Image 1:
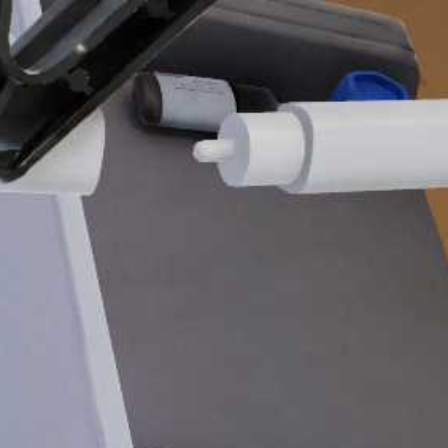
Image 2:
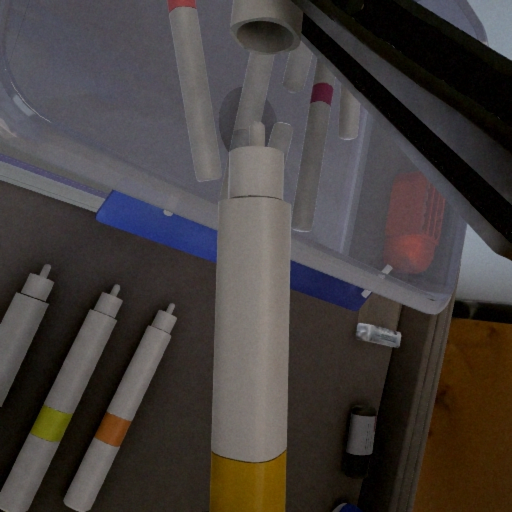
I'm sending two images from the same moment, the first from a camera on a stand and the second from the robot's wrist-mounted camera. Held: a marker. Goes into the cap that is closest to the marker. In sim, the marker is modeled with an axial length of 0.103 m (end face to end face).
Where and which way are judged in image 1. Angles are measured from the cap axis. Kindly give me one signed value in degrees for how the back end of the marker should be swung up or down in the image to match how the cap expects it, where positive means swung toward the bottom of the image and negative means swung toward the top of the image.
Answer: +4°
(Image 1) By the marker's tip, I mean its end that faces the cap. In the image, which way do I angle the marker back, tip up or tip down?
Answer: Tip up
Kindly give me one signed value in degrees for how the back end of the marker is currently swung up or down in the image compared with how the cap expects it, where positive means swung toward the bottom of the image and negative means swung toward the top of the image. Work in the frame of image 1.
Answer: -4°
